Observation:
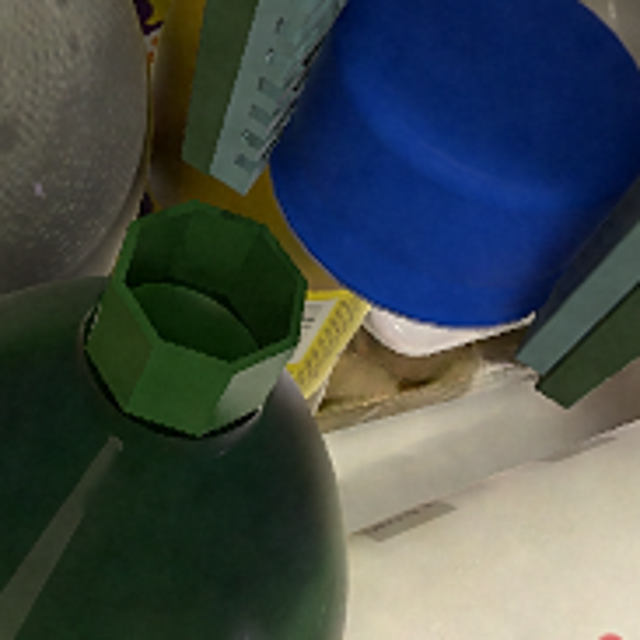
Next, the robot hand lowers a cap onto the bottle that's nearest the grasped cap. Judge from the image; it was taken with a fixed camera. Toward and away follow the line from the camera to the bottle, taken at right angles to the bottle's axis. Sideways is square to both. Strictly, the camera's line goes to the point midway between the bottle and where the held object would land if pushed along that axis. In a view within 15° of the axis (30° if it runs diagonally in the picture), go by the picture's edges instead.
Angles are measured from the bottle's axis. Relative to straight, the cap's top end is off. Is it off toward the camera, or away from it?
toward
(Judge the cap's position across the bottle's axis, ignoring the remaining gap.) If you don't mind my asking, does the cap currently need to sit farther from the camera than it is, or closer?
farther
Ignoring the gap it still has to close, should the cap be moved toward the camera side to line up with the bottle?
No
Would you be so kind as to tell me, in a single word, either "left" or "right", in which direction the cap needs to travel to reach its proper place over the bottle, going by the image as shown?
left
